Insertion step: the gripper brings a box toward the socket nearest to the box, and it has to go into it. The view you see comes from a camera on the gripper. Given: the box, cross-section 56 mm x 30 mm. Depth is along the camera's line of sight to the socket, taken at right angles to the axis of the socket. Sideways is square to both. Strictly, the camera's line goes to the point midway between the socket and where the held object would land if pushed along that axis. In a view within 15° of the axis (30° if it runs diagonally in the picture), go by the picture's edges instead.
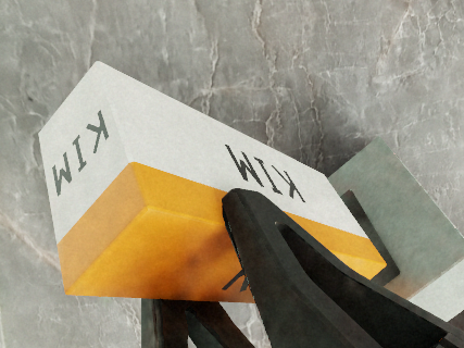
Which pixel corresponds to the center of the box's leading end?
(330, 236)
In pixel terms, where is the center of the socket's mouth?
(345, 247)
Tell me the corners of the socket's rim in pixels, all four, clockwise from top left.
(301, 227), (350, 188), (401, 273), (338, 320)
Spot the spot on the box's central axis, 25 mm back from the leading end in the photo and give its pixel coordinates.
(299, 227)
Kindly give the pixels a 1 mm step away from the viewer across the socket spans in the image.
1.5
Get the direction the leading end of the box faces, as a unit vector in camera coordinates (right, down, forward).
[0.54, 0.29, 0.79]
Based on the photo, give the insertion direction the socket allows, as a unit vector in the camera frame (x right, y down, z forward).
[0.59, 0.56, 0.59]
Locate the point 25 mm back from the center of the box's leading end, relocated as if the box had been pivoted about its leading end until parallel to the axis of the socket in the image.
(297, 210)
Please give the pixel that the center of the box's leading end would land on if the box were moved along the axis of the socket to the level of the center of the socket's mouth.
(344, 248)
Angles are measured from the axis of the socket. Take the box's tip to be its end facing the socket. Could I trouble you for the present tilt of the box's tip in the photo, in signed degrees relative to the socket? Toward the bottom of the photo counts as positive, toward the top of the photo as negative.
-11°
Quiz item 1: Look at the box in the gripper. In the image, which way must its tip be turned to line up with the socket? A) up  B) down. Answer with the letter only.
B
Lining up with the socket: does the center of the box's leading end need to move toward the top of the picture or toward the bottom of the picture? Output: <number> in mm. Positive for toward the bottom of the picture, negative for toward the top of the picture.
-0.4
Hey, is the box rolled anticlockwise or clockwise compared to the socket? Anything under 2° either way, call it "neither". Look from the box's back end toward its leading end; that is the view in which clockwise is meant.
neither
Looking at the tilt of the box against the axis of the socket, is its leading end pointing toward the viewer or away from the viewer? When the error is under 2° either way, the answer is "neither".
Away
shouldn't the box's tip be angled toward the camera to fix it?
yes
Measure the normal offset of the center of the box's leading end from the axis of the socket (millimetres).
0.4
